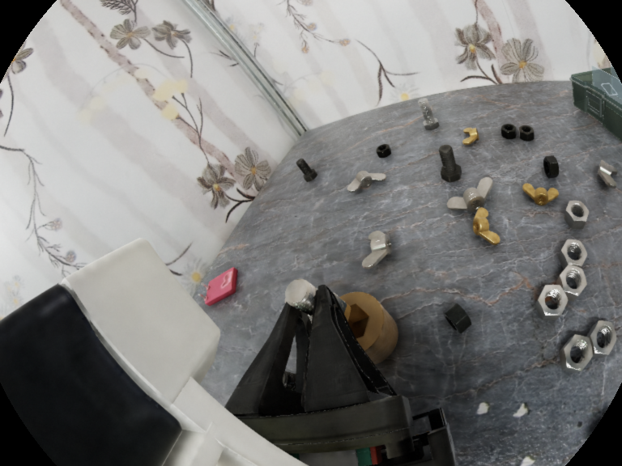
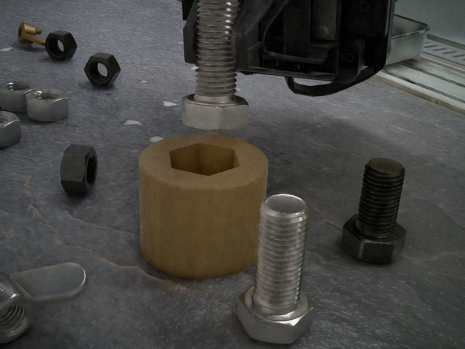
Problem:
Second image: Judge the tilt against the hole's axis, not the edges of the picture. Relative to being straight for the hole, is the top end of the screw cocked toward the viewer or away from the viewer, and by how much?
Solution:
Away from the viewer, 8°
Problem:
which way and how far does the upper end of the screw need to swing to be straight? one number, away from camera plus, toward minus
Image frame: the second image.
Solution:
-8°
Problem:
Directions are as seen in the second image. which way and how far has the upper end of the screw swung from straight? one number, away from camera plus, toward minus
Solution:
+8°
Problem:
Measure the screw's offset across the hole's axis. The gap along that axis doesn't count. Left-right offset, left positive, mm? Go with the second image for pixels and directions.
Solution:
-3.4 mm
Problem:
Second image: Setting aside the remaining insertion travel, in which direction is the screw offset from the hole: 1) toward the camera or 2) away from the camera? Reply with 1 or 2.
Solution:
1
